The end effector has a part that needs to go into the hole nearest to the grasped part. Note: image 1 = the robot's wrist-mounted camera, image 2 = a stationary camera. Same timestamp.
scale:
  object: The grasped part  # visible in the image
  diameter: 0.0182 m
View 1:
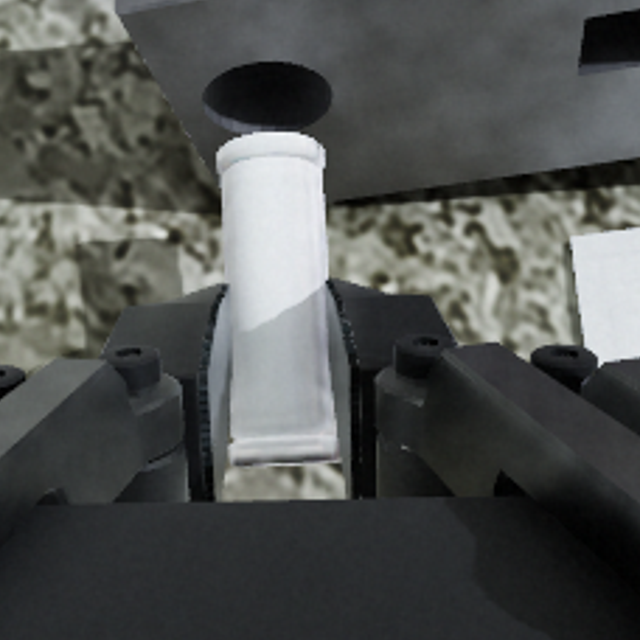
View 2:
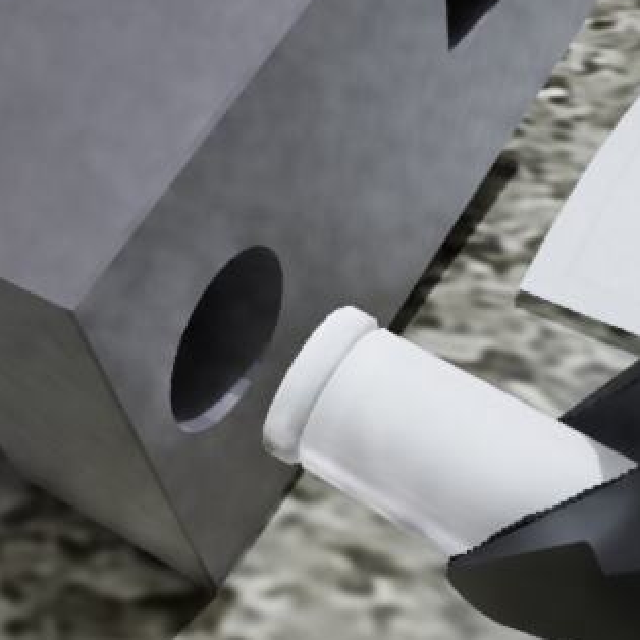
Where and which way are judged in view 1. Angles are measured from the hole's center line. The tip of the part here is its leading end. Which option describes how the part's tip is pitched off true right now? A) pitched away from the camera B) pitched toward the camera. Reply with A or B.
B

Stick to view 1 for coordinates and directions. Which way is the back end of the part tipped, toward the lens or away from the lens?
Away from the lens

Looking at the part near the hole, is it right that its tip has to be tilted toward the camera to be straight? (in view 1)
No
